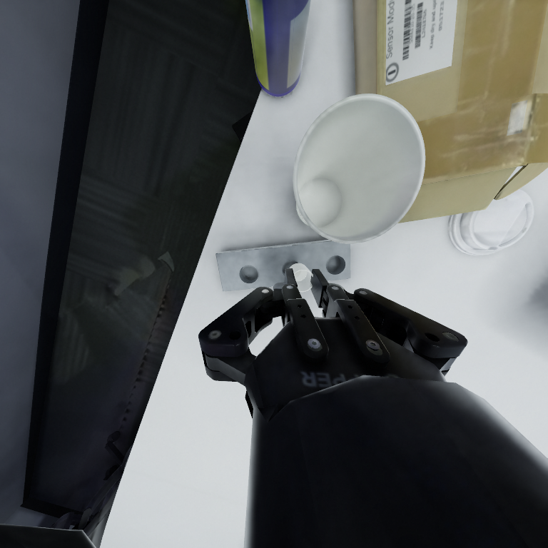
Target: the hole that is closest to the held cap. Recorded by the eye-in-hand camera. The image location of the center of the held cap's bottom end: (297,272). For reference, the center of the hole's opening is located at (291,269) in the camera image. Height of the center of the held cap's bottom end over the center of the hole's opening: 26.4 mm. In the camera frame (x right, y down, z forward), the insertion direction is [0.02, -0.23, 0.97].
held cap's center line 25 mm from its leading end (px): (301,279)
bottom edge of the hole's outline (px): (291,279)
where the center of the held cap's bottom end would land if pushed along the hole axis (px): (295,267)
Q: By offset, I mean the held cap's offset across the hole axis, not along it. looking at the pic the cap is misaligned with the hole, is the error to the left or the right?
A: to the right
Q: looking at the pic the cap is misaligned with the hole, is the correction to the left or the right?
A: to the left
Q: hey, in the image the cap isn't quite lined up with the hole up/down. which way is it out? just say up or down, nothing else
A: up
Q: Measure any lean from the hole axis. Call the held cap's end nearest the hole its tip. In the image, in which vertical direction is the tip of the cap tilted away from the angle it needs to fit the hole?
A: Up
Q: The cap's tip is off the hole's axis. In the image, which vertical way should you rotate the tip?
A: Down
